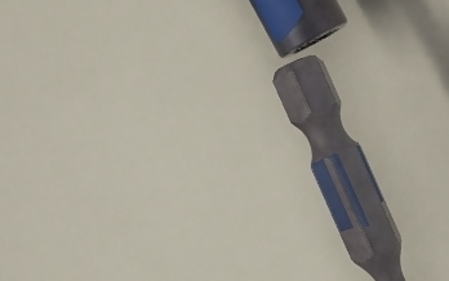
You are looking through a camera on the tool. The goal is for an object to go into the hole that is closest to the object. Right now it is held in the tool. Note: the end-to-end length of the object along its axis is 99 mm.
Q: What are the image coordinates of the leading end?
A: (294, 63)
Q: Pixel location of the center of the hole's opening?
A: (315, 41)
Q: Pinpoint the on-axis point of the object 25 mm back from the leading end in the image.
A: (375, 247)
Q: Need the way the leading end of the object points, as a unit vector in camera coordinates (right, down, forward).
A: [-0.40, -0.91, 0.01]
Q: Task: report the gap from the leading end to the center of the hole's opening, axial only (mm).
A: 2 mm
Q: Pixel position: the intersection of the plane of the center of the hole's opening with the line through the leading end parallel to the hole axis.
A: (288, 51)
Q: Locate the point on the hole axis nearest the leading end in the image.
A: (321, 51)
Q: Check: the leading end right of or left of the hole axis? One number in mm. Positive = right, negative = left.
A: -4
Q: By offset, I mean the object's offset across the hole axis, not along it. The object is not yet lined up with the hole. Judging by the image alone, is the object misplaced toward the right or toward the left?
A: Toward the left
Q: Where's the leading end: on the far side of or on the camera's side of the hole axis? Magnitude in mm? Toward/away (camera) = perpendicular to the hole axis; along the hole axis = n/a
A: Hard to tell from this view: probably between 19 mm to the camera's side and 5 mm to the camera's side. A closer look or another angle would help.
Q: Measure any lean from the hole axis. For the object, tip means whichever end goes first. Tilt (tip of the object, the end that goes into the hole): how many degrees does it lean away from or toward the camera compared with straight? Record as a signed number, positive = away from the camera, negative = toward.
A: 4°
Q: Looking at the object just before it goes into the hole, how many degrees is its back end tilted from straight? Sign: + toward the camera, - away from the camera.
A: +4°
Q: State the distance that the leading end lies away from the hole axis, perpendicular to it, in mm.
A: 9 mm
